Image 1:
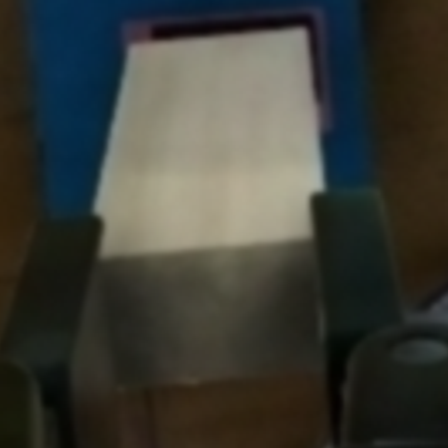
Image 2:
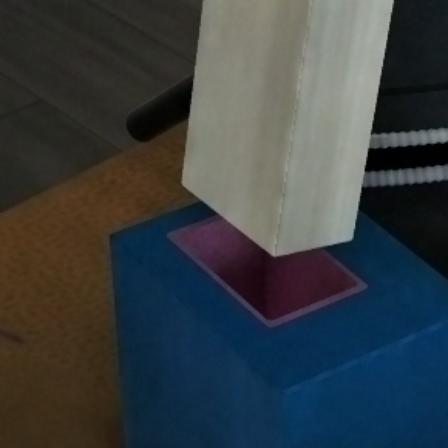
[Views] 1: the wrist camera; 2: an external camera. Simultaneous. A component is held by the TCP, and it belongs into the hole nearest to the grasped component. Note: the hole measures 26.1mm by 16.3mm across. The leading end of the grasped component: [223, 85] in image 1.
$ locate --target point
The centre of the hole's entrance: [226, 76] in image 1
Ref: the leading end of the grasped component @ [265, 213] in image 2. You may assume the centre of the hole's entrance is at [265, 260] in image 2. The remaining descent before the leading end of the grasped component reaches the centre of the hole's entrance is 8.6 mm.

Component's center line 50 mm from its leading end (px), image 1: [217, 221]
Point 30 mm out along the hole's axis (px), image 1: [213, 105]
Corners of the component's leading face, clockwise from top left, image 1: [129, 42], [307, 25], [316, 127], [141, 143]
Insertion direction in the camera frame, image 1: [0.04, -0.10, 0.99]
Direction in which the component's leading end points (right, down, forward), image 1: [0.00, -0.28, 0.96]
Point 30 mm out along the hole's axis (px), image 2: [263, 88]
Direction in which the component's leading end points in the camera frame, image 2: [-0.19, 0.85, 0.50]
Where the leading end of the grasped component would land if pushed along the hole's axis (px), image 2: [266, 260]
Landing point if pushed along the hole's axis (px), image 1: [227, 77]
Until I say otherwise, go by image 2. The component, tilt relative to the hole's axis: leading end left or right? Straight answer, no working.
Left
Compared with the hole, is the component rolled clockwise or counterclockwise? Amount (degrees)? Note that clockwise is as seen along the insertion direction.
Counterclockwise, 0.9°
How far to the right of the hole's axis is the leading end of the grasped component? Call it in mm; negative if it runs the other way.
+0.1
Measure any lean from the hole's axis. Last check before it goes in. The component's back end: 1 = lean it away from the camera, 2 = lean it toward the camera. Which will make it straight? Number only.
2
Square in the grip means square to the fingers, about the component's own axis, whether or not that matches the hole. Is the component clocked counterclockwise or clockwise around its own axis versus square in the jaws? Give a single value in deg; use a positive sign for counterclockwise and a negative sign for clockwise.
+0.7
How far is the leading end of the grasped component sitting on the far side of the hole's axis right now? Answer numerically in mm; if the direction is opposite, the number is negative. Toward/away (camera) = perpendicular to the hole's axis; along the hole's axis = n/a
+0.1
